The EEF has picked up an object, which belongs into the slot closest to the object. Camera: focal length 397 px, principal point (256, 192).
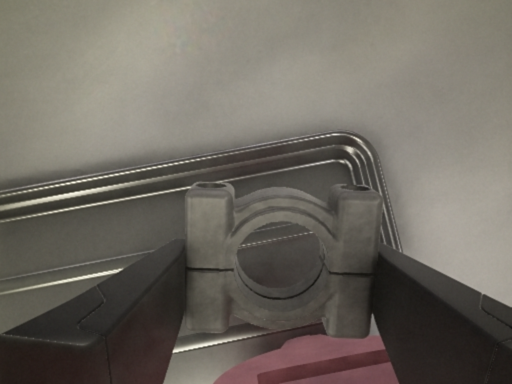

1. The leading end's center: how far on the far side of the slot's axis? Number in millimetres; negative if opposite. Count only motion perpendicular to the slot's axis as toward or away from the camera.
-38.2

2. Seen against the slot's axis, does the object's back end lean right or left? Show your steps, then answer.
Leading end at (276, 326)
30 mm back along its center line: (282, 220)
If it were straight, that would be at (258, 218)
The difference has a component of 24.7 px right
At about 3.67 px/mm, that's 24.7 / 3.67 = 6.7 mm
Its back end leans asin(6.7 / 30) = 13° that way, so its leading end points left
Answer: right

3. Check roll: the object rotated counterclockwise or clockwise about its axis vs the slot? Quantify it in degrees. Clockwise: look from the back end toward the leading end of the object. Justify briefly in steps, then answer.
Across its leading end, its midline runs from (189, 323) to (363, 328)
Matched to the slot, that would run from (189, 326) to (362, 326)
So it's rolled about 3° clockwise
Answer: clockwise, 3°

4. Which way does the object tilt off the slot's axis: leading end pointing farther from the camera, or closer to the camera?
farther

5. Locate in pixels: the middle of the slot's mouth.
(328, 366)

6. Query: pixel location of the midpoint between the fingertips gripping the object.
(270, 258)

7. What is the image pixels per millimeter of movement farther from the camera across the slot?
0.8

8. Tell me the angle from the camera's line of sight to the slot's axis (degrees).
74°

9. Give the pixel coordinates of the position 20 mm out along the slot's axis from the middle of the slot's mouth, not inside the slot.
(317, 309)

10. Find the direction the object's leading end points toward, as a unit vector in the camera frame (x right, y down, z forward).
[-0.04, 0.98, 0.19]

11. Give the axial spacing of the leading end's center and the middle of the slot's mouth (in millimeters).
22.8 mm
